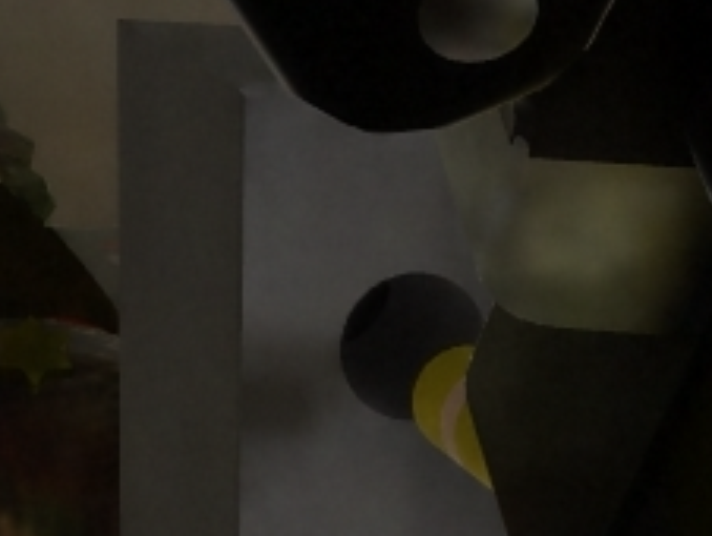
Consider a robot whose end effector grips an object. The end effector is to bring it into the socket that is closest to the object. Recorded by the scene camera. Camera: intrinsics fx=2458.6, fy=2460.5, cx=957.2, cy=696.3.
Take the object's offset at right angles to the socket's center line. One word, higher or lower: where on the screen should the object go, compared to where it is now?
higher
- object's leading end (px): [456, 392]
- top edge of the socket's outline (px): [407, 272]
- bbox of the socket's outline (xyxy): [340, 272, 487, 420]
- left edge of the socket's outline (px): [340, 358]
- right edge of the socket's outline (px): [487, 336]
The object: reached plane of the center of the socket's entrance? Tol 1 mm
no
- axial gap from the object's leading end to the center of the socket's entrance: 6.8 mm
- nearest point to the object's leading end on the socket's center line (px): [446, 370]
